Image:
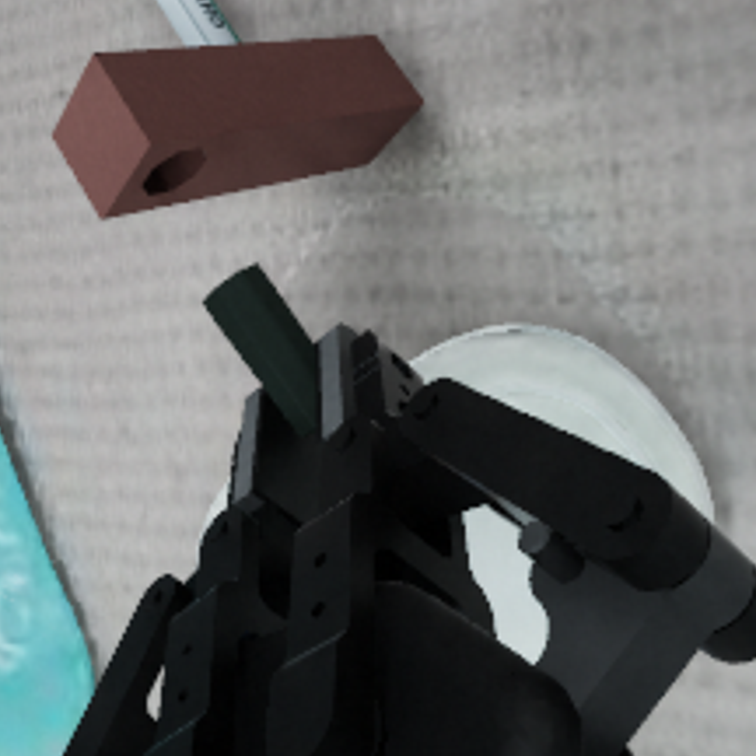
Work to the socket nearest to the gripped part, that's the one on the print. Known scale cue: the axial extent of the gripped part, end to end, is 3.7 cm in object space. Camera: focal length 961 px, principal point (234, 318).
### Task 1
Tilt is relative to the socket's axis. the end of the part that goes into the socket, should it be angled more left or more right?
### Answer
right

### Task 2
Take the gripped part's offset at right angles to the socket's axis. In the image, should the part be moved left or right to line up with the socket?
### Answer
Right

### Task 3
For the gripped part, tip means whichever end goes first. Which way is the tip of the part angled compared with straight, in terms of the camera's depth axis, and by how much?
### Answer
Toward the camera, 5.4°
